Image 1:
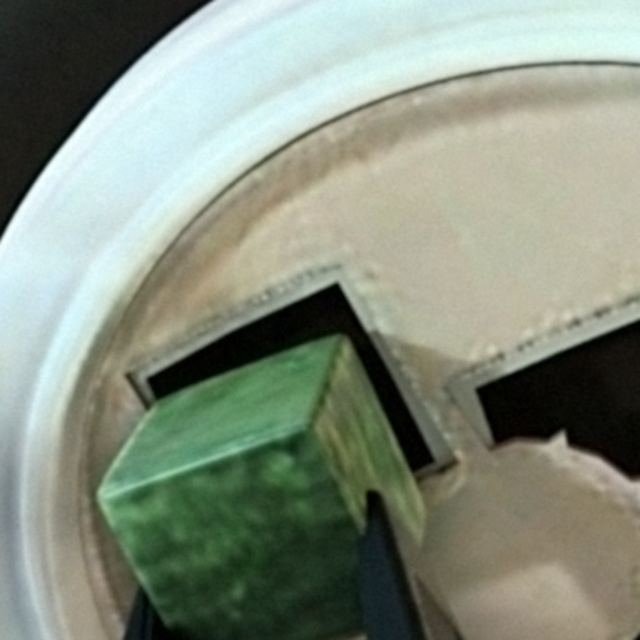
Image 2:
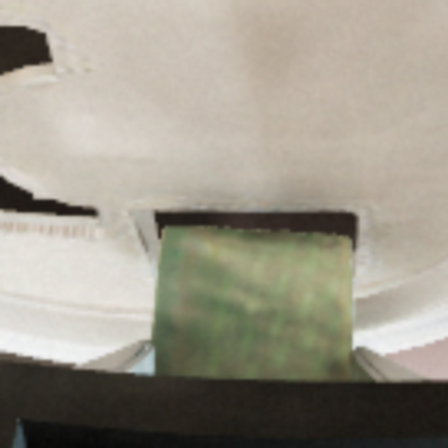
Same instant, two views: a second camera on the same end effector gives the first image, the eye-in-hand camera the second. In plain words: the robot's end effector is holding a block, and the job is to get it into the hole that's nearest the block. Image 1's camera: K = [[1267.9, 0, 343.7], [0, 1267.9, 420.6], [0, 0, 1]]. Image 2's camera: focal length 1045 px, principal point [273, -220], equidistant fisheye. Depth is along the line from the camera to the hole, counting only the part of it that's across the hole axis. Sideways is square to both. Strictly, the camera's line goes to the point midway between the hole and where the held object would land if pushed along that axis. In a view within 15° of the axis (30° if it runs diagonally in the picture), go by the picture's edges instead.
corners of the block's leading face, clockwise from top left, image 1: [154, 397], [347, 326], [429, 508], [242, 568]
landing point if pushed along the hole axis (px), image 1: [296, 442]
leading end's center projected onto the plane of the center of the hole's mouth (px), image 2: [253, 246]
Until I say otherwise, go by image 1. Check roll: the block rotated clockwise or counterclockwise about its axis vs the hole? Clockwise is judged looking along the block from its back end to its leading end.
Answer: clockwise
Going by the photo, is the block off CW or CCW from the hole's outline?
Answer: It's off 7° CW.
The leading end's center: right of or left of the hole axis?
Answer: right
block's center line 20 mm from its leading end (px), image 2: [248, 374]
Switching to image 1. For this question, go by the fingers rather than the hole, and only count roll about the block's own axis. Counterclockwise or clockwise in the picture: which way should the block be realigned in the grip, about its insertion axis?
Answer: counterclockwise
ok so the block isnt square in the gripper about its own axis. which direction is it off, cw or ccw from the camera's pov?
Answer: cw
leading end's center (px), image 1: [292, 453]
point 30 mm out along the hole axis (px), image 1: [244, 521]
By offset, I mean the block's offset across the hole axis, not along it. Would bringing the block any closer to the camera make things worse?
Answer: No
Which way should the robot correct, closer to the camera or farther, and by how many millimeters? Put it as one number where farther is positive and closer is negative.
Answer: -2.9 mm
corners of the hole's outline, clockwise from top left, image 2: [127, 209], [359, 210], [357, 291], [159, 290]
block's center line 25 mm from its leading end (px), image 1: [258, 542]
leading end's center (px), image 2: [253, 264]
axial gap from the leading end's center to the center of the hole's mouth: 3.4 mm
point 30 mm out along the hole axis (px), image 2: [243, 418]
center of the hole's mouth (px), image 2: [250, 255]
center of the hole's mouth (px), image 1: [288, 419]
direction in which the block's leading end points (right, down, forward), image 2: [0.03, -0.63, 0.78]
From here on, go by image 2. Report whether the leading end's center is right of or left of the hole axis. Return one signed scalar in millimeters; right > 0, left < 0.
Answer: 0.4
